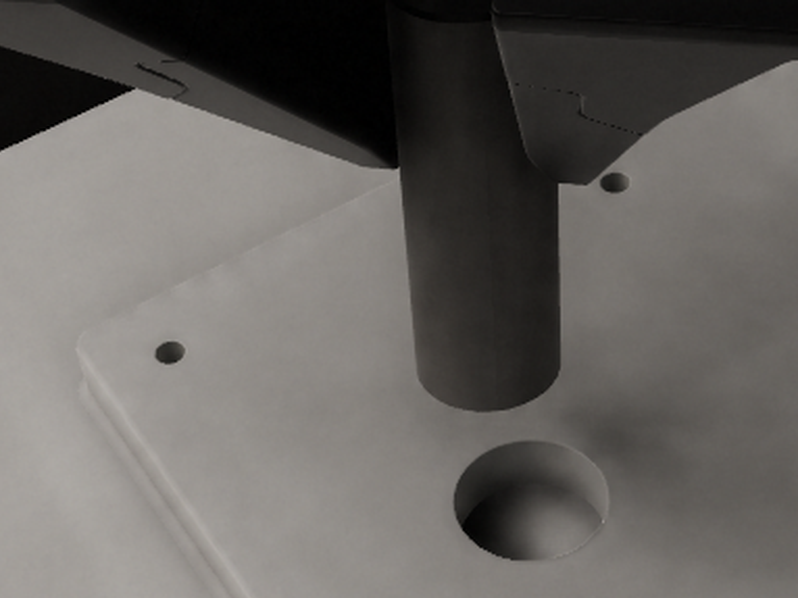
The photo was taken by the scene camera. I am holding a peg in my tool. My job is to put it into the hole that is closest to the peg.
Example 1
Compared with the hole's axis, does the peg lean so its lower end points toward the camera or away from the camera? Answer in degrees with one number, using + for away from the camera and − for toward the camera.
-6.9

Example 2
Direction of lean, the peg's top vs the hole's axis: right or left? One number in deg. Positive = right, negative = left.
0.9

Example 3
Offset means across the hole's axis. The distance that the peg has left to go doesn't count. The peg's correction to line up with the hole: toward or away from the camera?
Toward

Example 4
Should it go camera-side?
Yes.
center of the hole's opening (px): [530, 498]
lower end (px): [488, 366]
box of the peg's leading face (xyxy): [416, 319, 560, 415]
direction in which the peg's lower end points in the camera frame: [0.12, 0.70, 0.70]
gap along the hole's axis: 13.2 mm
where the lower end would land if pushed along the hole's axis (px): [493, 441]
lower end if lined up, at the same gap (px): [526, 424]
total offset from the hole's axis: 9.5 mm
